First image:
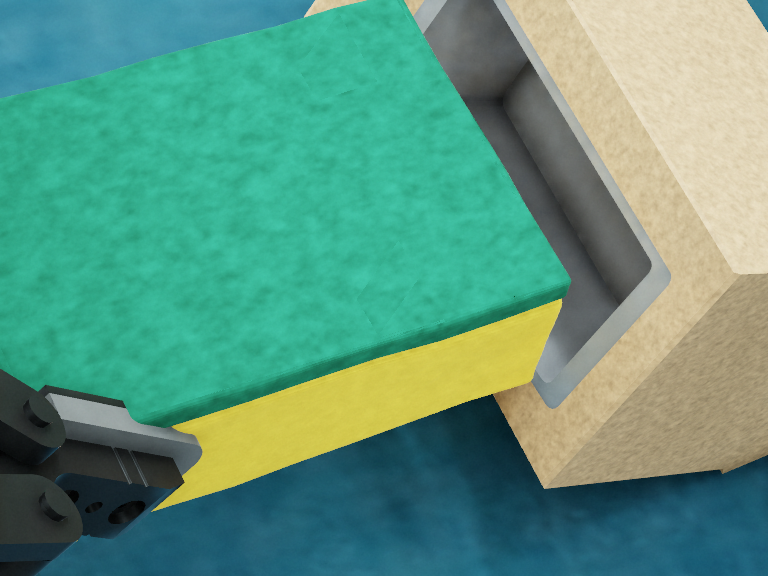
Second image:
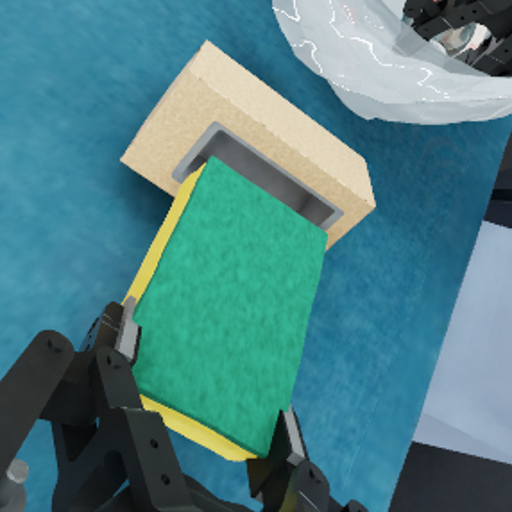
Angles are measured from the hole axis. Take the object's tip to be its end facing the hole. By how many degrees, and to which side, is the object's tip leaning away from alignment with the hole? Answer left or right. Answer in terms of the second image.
10 degrees, right

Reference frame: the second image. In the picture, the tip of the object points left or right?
right

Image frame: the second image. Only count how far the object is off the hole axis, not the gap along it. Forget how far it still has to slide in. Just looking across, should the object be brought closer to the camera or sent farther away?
closer

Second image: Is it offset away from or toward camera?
Away

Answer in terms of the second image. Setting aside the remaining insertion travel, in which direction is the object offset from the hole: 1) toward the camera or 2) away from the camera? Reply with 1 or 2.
2

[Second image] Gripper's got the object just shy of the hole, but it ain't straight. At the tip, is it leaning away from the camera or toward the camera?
Toward

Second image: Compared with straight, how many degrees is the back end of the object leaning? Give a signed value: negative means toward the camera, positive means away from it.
+20°

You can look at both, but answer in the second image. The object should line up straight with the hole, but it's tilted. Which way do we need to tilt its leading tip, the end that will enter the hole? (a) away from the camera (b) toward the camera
a
